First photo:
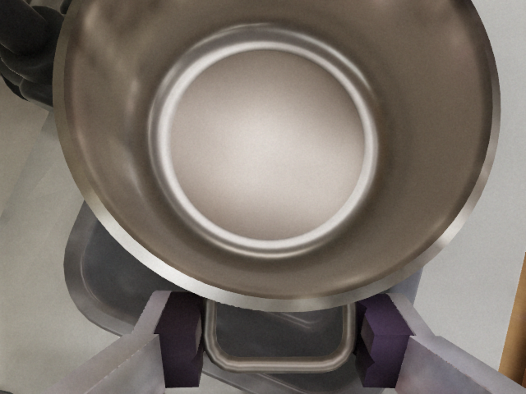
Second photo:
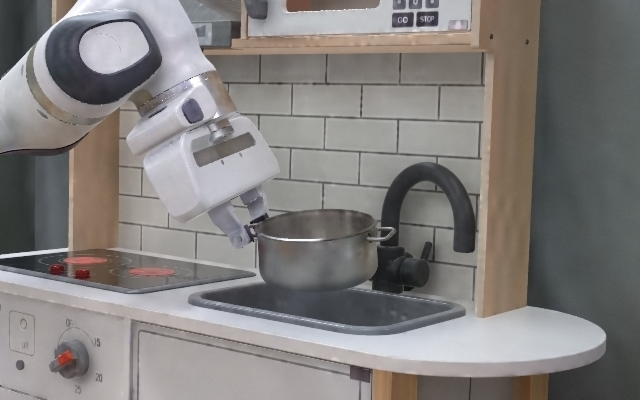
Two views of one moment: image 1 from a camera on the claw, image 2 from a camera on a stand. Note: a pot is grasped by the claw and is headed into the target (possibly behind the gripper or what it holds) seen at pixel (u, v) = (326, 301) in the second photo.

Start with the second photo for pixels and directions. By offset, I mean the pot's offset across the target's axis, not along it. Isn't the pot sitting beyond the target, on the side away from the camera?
Yes
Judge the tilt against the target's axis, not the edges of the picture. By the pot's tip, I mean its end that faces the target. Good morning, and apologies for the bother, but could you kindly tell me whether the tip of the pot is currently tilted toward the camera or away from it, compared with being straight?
Away
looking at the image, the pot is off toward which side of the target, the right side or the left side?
the left side
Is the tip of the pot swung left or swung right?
It's swung right.
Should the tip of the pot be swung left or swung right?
It should be swung left.
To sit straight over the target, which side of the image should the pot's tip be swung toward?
Left
